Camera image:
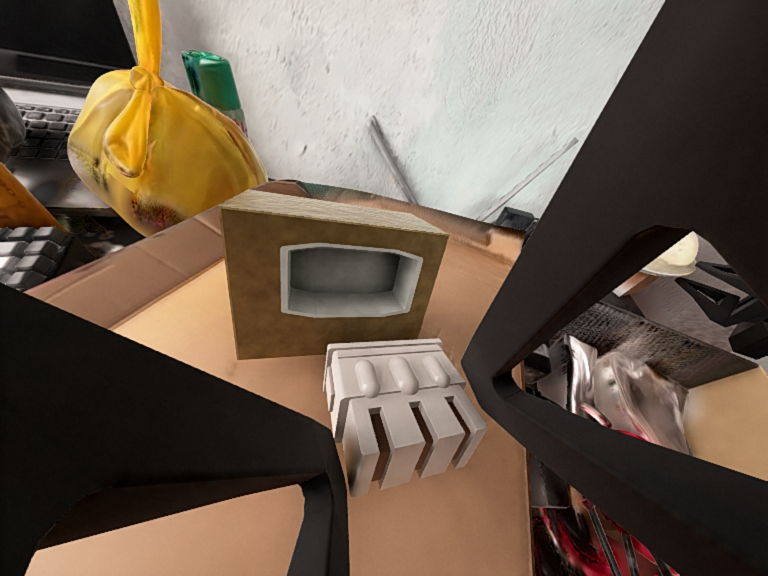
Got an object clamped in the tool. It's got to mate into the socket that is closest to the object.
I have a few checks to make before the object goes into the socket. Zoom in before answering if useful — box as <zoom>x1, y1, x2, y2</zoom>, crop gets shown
<zoom>110, 196, 490, 576</zoom>
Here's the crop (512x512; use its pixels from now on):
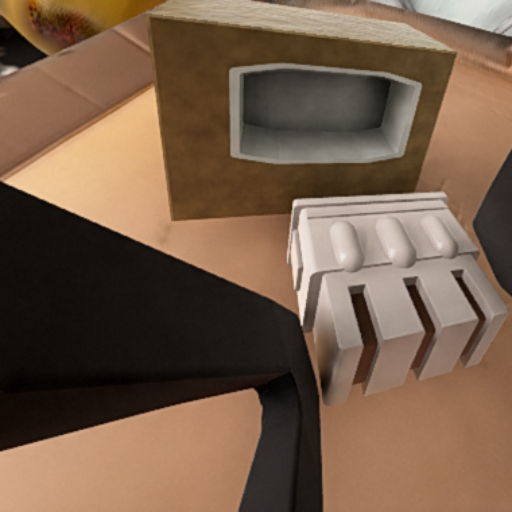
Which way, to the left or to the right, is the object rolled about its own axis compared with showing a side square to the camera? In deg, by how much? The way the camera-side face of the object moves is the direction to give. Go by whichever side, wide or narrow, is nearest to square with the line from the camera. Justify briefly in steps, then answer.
Across its leading end, its midline runs from (289, 230) to (434, 218)
Square to the camera, that would run from (295, 256) to (437, 193)
So it's rolled about 26° to the right
=> 26° right
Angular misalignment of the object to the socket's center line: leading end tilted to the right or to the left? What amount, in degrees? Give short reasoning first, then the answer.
Leading end at (368, 224)
30 mm back along its center line: (411, 333)
If it were straight, that would be at (409, 334)
The difference has a component of 2.1 px to the right
At about 5.04 px/mm, that's 2.1 / 5.04 = 0.4 mm
Its back end leans asin(0.4 / 30) = 1° that way, so its leading end points to the left
=> 1° left
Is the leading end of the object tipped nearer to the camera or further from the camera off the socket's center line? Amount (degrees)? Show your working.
If it were straight, the object would be seen about 49° from end-on
It's seen about 49° from end-on
Its back end leans 49 - 49 = 0°
=> 0°
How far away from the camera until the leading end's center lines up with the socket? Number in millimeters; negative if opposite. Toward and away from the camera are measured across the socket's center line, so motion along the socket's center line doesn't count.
-29.3
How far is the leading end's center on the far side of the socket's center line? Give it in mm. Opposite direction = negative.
29.3
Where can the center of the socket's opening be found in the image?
(330, 119)
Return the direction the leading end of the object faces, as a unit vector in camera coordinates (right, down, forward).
[-0.29, -0.47, 0.83]
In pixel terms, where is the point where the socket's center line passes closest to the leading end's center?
(338, 142)
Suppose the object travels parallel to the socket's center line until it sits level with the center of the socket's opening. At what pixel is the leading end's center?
(358, 196)
